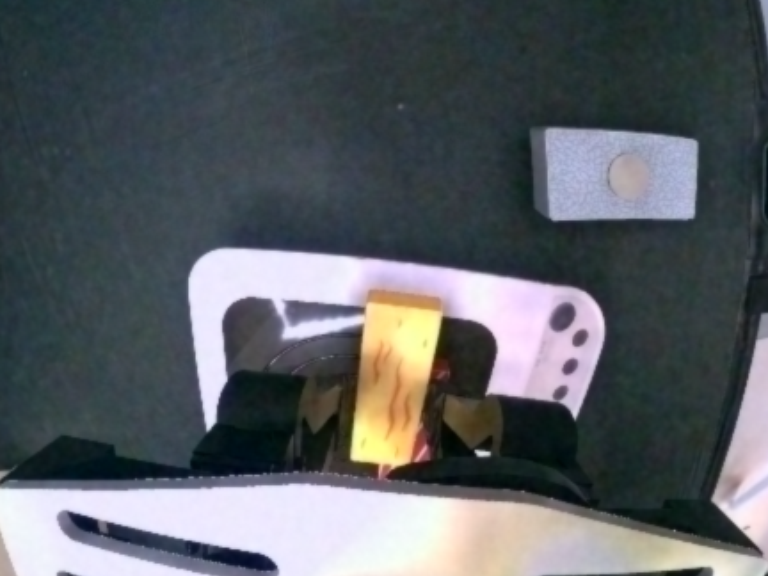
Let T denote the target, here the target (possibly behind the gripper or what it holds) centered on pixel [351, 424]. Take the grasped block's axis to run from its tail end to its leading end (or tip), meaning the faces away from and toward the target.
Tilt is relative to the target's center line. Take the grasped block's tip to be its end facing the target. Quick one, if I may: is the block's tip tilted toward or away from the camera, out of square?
Toward
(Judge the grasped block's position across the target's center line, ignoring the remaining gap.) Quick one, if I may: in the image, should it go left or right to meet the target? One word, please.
left
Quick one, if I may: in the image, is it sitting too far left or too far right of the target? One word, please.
right
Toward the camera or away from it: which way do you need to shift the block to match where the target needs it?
Away
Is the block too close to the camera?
Yes.
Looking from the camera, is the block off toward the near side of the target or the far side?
Near side
